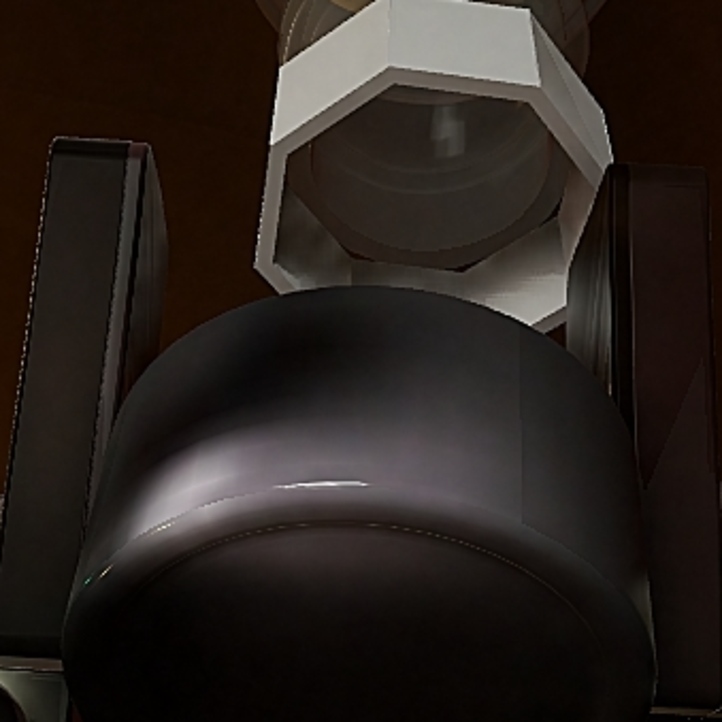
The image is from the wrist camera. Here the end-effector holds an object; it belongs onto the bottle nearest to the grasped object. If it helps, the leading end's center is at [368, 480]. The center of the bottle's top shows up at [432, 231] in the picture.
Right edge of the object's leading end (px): [639, 488]
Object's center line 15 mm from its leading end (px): [355, 666]
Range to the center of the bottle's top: 13.1 cm
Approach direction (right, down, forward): [0.05, -0.62, 0.78]
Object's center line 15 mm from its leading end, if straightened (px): [364, 648]
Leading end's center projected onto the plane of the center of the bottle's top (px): [374, 228]
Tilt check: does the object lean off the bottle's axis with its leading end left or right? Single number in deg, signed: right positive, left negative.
+2
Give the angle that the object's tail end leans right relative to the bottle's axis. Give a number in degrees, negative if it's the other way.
-2
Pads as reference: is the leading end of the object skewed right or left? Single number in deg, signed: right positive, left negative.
+1
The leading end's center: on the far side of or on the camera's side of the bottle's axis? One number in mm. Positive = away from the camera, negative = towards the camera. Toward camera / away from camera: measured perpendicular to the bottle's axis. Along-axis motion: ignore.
0
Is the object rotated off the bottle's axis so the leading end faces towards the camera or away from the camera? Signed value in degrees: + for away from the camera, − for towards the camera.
-6
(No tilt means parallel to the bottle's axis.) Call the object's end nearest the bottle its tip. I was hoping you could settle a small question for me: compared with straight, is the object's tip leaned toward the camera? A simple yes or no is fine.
Yes
